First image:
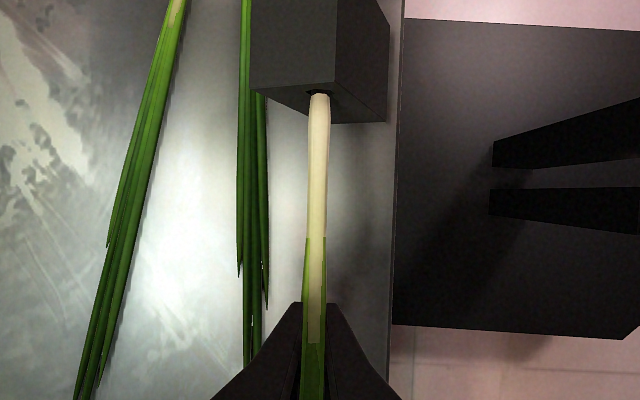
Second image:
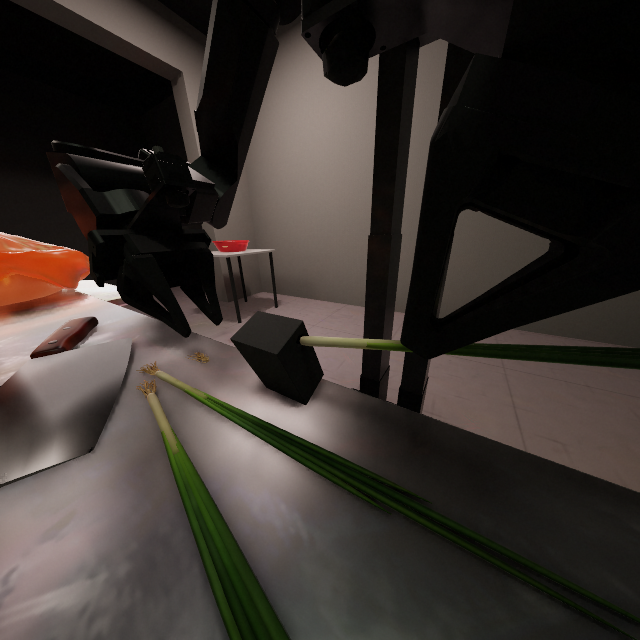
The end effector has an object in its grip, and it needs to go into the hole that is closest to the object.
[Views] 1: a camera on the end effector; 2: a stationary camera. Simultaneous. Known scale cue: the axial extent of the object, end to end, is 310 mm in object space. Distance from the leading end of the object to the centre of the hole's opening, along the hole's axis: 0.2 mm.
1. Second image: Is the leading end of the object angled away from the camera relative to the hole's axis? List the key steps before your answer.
Leading end at (300, 340)
50 mm back along its center line: (374, 344)
If it were straight, that would be at (374, 360)
The difference has a component of 2.2 px toward the camera
At about 0.48 px/mm, that's 2.2 / 0.48 = 4.6 mm
Its back end leans asin(4.6 / 50) = 5° that way, so its leading end points away from the camera
Answer: Yes

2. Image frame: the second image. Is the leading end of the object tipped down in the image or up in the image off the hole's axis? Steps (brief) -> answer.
Leading end at (300, 340)
50 mm back along its center line: (374, 344)
If it were straight, that would be at (374, 360)
The difference has a component of 15.2 px up in the image
At about 1.86 px/mm, that's 15.2 / 1.86 = 8.2 mm
Its back end leans asin(8.2 / 50) = 9° that way, so its leading end points down in the image
Answer: Down
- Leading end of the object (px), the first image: (320, 93)
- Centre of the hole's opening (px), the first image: (320, 92)
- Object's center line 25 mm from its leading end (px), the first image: (318, 168)
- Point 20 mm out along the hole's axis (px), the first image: (318, 154)
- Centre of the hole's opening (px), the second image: (300, 340)
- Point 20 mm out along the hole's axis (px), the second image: (326, 347)
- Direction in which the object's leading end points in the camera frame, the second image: [-0.84, 0.01, 0.55]
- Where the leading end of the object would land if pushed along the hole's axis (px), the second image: (300, 340)
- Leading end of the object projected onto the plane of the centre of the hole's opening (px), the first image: (320, 92)
